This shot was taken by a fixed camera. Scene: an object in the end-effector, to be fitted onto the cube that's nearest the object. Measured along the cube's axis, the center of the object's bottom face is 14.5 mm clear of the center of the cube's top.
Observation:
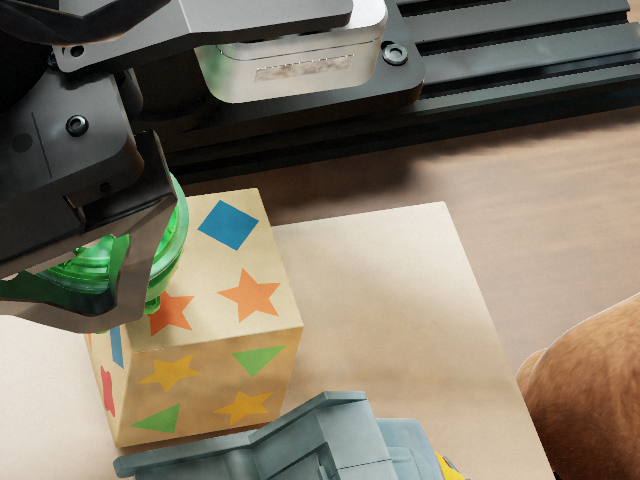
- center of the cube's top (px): (197, 266)
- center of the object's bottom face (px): (86, 260)
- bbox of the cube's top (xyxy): [89, 184, 306, 352]
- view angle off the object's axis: 37 deg
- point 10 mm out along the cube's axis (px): (201, 244)
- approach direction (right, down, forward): [-0.16, 0.59, 0.79]
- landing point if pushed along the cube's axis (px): (82, 291)
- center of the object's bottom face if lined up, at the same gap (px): (203, 235)
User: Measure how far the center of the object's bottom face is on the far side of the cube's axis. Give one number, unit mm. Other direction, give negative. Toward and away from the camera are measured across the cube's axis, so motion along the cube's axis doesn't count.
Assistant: -14.9
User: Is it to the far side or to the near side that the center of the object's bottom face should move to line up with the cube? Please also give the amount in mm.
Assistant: 14.9 mm to the far side
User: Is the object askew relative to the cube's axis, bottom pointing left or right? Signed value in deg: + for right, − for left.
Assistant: 1
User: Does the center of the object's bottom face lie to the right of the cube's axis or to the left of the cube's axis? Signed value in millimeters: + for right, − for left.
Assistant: -30.0
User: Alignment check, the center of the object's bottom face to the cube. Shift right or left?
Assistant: right
